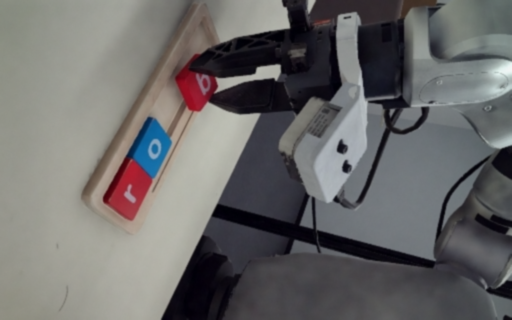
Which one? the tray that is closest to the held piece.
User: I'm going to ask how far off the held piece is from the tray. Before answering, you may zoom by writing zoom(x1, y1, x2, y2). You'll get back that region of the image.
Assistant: zoom(80, 0, 290, 210)
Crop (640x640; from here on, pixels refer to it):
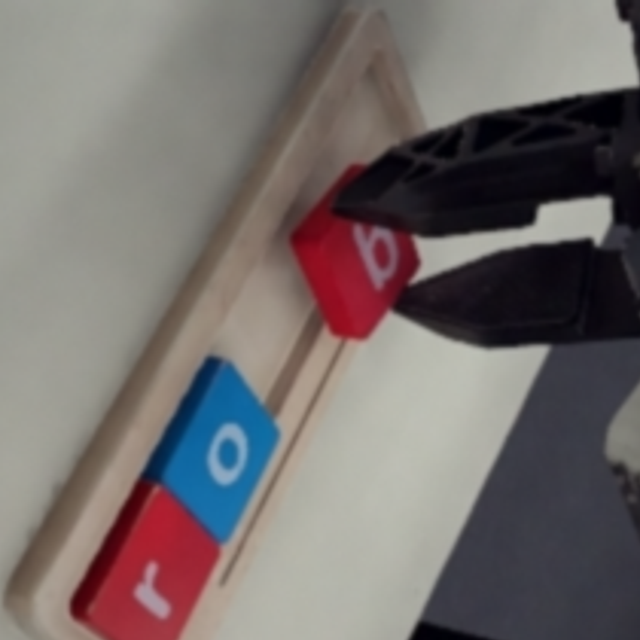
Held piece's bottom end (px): [343, 251]
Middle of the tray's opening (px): [325, 233]
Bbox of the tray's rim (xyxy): [208, 42, 418, 432]
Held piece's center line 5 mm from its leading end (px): [359, 252]
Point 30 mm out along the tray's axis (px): [432, 248]
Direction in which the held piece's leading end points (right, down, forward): [-0.88, -0.17, 0.44]
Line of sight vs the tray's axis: 58.7°
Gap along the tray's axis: 4.4 mm
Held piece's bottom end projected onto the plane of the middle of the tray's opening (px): [328, 248]
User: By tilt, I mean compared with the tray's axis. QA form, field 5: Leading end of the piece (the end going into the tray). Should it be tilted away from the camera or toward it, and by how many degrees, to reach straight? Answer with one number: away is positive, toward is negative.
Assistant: -6.4°
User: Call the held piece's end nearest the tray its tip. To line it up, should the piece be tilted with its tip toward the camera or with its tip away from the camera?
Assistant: Tilt it 6.4° with its tip toward the camera.
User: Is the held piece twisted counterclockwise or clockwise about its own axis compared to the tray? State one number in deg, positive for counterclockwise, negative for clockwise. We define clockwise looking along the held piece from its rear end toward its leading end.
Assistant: -11.1
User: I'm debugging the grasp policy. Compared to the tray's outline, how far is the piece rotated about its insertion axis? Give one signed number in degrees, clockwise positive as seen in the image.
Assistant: 11.1°
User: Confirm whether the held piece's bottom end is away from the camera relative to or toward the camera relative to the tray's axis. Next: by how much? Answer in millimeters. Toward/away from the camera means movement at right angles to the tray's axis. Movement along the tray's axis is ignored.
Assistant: Away, 2.1 mm
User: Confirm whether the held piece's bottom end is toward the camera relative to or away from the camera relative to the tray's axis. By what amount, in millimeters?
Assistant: Away, 2.1 mm
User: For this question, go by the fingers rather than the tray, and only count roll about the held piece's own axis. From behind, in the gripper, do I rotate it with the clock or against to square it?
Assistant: against
